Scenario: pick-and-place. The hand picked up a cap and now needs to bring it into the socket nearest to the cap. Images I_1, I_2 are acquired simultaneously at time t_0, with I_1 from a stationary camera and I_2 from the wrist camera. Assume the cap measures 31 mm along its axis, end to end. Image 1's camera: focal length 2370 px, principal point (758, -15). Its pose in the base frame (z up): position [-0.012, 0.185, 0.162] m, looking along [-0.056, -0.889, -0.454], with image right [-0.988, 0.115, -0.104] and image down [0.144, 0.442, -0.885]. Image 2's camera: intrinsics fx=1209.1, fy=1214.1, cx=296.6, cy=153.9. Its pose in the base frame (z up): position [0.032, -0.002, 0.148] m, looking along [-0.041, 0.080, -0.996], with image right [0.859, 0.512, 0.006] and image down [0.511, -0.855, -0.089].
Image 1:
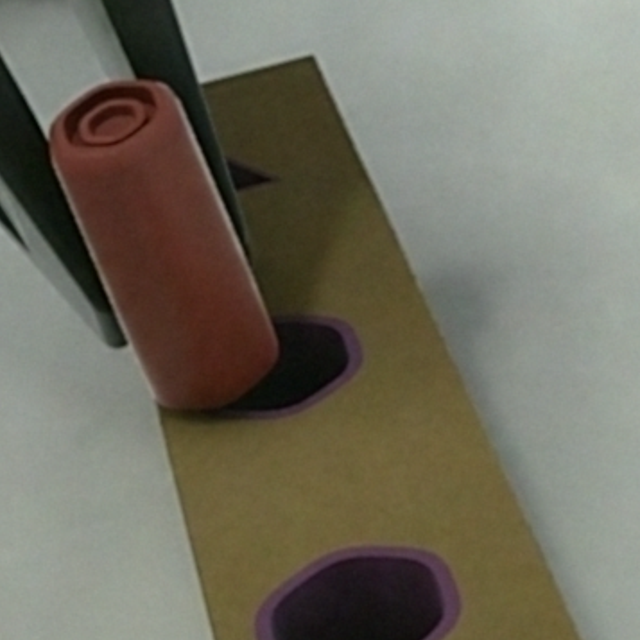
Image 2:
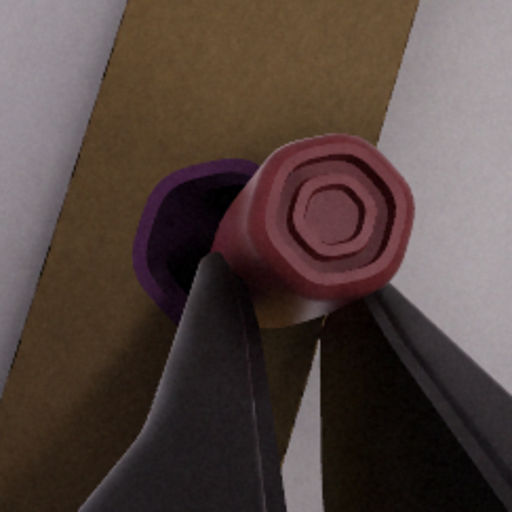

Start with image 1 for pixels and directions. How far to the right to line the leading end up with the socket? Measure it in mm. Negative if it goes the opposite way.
5
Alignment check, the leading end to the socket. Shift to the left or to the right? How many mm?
right, 5 mm
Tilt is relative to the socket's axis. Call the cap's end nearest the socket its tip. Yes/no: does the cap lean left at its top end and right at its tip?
yes
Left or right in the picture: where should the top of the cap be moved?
Right
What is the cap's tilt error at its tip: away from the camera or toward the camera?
The tip is off by 8° away from the camera.
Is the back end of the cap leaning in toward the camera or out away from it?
toward
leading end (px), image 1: (214, 363)
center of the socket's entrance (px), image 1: (274, 365)
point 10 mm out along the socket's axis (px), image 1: (253, 278)
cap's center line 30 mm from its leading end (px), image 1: (112, 121)
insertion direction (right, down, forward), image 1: [0.10, 0.89, 0.45]
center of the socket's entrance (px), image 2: (222, 247)
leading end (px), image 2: (276, 260)
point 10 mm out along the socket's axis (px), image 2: (215, 245)
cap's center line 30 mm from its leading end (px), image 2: (334, 214)
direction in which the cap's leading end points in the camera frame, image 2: [-0.15, 0.19, 0.97]
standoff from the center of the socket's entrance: 2 mm
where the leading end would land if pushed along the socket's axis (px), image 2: (276, 260)
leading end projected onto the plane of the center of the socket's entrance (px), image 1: (219, 383)
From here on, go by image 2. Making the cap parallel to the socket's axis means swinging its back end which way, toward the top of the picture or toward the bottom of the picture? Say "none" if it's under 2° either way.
down
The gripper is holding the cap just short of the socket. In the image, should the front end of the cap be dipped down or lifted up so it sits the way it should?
up
